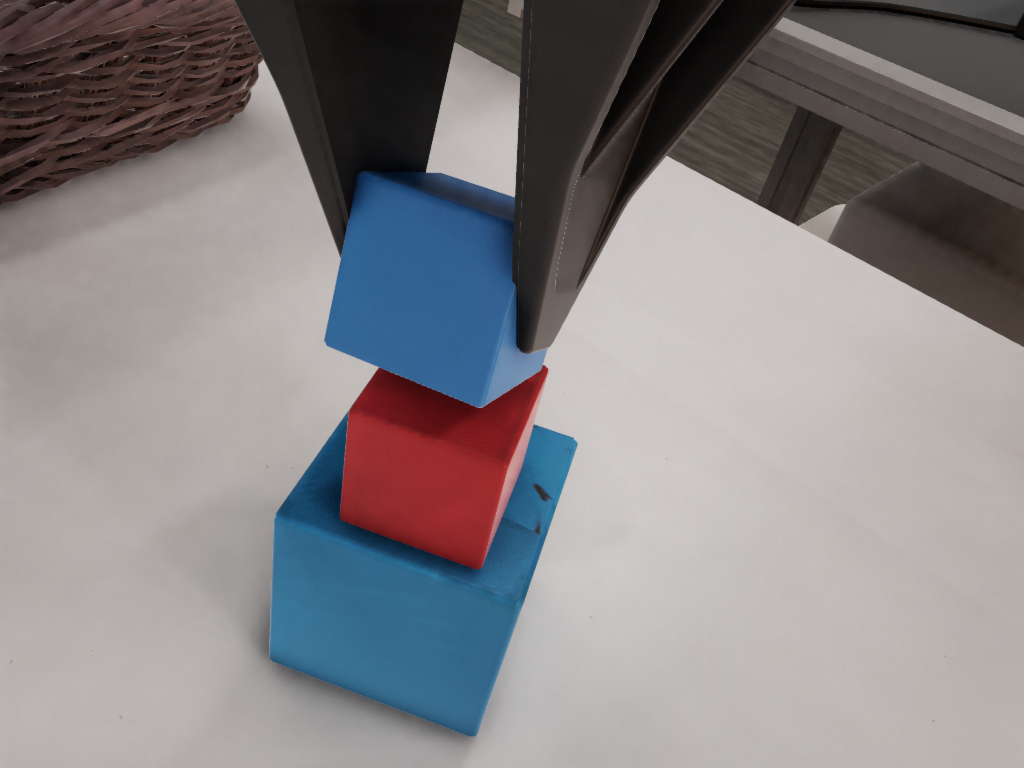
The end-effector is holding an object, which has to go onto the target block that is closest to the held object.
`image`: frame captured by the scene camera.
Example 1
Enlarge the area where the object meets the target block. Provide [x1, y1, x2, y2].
[240, 160, 630, 550]
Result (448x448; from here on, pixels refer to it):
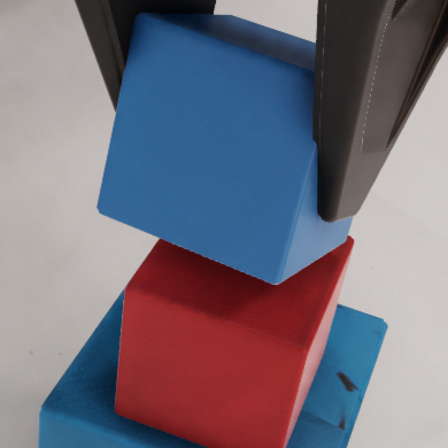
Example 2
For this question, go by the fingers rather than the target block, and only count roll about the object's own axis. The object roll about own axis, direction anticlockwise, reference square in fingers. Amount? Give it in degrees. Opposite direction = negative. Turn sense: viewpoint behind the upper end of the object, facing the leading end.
+1
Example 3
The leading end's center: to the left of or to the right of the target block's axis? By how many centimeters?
0.4 cm left
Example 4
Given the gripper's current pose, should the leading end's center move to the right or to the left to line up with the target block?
right
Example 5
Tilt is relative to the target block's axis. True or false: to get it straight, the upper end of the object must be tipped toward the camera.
True
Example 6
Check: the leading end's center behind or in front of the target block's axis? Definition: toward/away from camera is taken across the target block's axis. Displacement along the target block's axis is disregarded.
in front
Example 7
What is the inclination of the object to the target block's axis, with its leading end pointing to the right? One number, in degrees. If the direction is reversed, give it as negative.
-4
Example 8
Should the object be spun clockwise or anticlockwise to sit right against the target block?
anticlockwise
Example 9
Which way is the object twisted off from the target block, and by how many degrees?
Clockwise, 10°
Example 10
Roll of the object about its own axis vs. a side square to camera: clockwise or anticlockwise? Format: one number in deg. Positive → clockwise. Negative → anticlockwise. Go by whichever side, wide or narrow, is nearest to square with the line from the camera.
+21
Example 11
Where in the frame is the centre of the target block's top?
x=247, y=260
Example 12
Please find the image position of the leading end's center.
x=227, y=229
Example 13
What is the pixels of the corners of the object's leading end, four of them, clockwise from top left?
x=92, y=213, x=188, y=182, x=346, y=243, x=277, y=288
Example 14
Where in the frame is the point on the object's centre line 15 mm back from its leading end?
x=252, y=135
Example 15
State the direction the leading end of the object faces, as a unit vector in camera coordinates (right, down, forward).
[-0.27, 0.91, 0.32]
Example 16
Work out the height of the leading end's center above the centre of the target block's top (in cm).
0.6
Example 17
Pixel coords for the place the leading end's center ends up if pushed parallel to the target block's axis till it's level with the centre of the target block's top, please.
x=222, y=259
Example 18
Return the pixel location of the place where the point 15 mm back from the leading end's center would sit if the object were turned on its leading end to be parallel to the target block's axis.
x=242, y=147
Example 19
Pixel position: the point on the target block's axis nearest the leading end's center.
x=253, y=230
